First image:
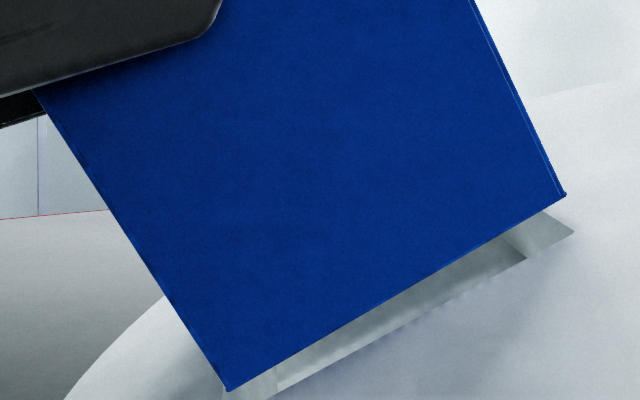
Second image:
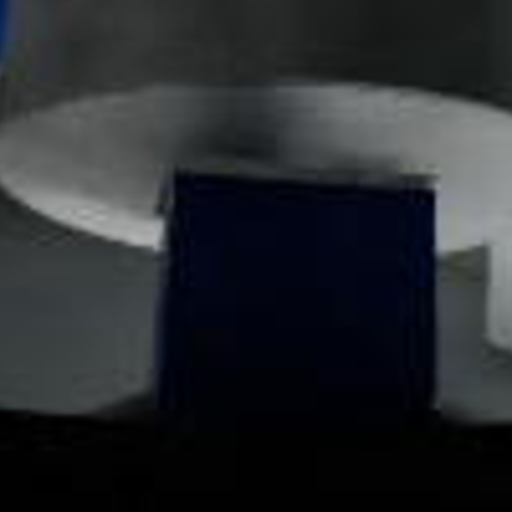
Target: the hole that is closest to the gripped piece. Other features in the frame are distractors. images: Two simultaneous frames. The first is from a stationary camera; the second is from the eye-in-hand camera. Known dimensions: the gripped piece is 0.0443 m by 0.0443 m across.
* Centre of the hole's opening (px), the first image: (365, 264)
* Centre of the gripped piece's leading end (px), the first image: (360, 245)
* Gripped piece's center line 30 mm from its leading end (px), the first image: (255, 56)
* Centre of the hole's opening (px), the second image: (282, 200)
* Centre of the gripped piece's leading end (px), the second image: (285, 215)
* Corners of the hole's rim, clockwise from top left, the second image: (179, 149), (440, 177), (359, 238), (150, 216)
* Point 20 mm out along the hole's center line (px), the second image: (277, 305)
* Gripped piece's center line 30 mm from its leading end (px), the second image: (279, 374)
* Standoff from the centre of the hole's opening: 2.6 mm
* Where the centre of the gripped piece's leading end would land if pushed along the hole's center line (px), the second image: (286, 202)
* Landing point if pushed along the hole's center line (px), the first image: (369, 260)
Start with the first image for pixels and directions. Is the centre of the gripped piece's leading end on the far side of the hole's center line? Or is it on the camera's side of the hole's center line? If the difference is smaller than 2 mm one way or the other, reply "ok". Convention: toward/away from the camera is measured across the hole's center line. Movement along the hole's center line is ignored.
ok
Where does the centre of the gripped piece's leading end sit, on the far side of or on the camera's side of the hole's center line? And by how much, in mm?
Far side, 0.9 mm
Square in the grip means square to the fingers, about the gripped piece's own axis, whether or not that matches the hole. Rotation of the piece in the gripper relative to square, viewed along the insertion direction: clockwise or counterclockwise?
Clockwise
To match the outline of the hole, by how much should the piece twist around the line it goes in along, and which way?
Clockwise, 4°.
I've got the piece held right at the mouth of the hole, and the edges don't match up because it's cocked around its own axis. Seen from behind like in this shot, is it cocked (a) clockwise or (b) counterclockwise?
b
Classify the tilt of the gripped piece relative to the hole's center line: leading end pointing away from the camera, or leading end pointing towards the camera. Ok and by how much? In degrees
Towards, 1°
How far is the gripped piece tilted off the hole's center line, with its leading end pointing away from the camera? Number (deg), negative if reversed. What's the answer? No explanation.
-1
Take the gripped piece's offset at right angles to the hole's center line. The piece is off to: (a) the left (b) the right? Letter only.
b
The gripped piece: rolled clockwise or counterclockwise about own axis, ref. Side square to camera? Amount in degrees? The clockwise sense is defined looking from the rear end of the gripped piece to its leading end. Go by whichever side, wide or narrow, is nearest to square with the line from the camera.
Counterclockwise, 3°
